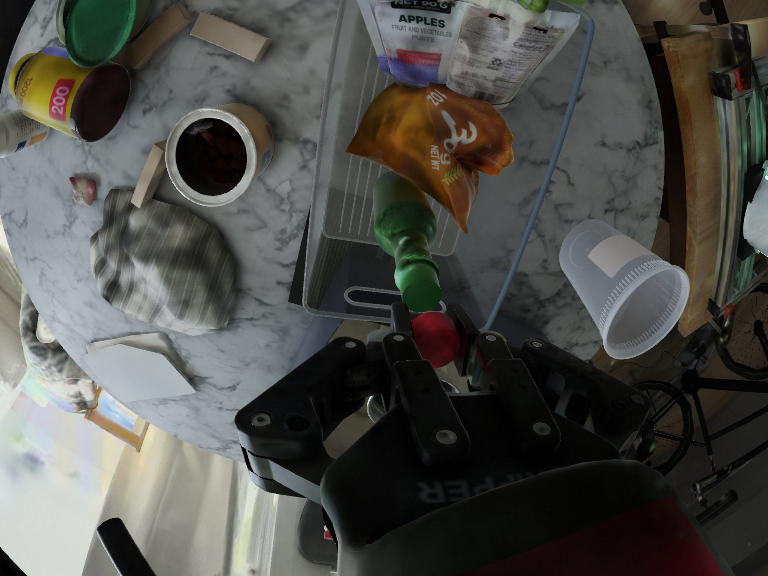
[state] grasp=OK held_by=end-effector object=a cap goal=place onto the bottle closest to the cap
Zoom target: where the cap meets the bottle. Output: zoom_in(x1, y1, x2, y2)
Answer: zoom_in(350, 230, 480, 360)
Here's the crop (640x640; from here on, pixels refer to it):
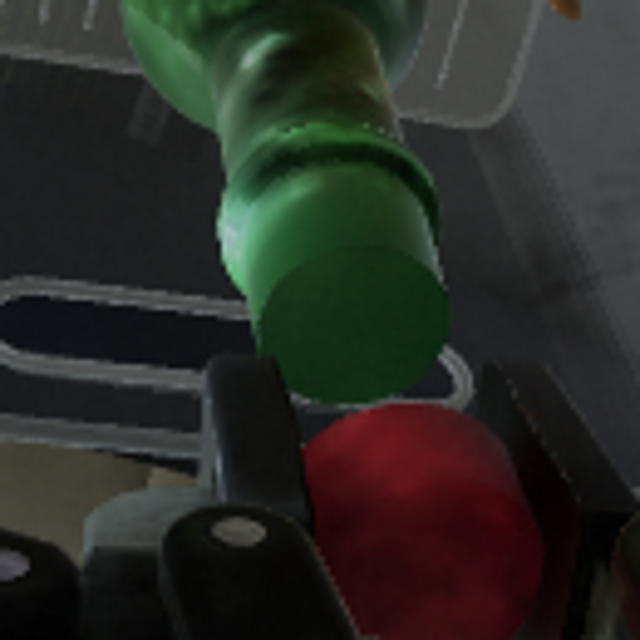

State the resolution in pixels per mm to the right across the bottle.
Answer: 9.4

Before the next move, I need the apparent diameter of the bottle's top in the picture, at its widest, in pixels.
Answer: 197 px

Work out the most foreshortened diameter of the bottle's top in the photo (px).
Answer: 158 px

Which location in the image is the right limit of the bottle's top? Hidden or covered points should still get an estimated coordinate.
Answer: [451, 307]

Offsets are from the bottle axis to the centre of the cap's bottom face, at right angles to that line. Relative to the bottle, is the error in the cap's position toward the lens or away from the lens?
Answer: Away from the lens

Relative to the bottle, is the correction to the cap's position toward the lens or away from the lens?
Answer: Toward the lens

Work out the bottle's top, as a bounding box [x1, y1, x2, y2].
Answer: [255, 246, 451, 406]

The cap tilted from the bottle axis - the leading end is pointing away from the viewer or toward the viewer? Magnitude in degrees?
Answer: Away, 6 degrees

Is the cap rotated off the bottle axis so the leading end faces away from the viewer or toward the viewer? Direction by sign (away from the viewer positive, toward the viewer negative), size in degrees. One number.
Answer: +6

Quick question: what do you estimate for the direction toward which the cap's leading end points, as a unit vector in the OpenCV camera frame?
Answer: [-0.06, -0.46, 0.88]

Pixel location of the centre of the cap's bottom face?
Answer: [395, 505]

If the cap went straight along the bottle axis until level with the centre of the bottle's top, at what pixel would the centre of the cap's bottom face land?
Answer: [363, 363]

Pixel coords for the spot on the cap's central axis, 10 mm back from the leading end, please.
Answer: [414, 567]

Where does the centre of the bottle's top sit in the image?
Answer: [354, 329]

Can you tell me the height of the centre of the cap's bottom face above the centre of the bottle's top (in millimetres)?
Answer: 23 mm
